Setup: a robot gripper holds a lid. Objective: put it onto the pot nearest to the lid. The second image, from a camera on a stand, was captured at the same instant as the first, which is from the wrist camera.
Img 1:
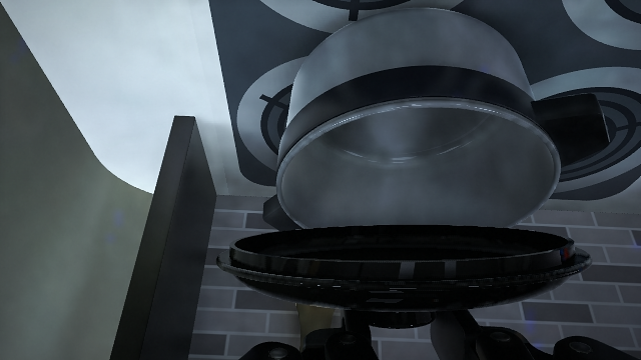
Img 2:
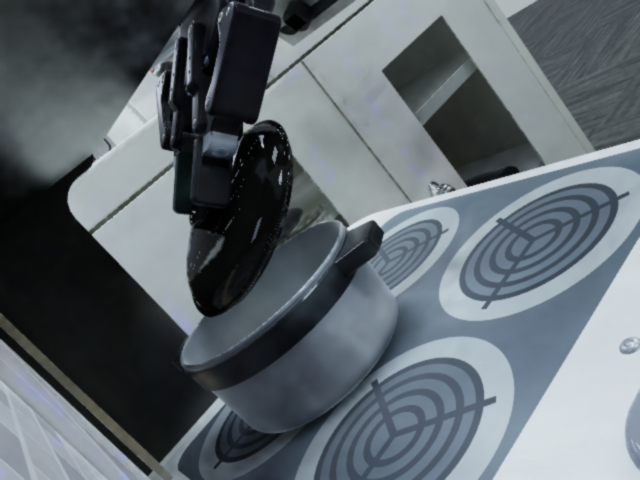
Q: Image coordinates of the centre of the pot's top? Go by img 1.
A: [412, 196]

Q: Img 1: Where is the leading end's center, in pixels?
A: [392, 237]

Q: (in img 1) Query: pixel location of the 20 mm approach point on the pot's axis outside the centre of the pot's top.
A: [415, 237]

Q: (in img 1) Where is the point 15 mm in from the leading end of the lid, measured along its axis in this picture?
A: [393, 279]

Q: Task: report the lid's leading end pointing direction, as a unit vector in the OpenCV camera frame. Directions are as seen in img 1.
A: [-0.03, -1.00, 0.02]

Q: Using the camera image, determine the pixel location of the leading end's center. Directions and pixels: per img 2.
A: [242, 219]

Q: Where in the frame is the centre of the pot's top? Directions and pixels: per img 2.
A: [259, 288]

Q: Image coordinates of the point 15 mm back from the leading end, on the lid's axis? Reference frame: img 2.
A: [220, 211]

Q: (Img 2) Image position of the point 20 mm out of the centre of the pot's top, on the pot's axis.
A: [236, 263]

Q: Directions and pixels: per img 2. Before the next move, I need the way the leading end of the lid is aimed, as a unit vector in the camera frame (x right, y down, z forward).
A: [0.82, 0.29, 0.49]

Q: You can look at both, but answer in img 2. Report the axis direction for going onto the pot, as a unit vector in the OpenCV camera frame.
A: [0.63, 0.74, 0.24]

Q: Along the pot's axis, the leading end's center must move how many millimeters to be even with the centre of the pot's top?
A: 34 mm

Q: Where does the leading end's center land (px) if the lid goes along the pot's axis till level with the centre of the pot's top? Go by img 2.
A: [278, 259]

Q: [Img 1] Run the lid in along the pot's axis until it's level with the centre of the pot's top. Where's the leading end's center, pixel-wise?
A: [387, 160]

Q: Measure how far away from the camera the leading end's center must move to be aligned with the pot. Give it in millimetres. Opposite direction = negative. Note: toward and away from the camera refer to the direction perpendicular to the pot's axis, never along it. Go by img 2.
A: -24

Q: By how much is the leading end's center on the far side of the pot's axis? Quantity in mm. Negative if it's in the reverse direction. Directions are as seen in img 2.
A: 24

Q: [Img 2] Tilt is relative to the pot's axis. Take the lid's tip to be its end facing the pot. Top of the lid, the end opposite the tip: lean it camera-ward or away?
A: Away

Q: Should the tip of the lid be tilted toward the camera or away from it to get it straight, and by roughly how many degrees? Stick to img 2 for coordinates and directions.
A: Toward the camera, 16°

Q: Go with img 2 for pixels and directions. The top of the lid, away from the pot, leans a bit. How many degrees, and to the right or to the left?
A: 28° to the left

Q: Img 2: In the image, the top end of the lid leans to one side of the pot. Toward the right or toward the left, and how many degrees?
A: Toward the left, 28°
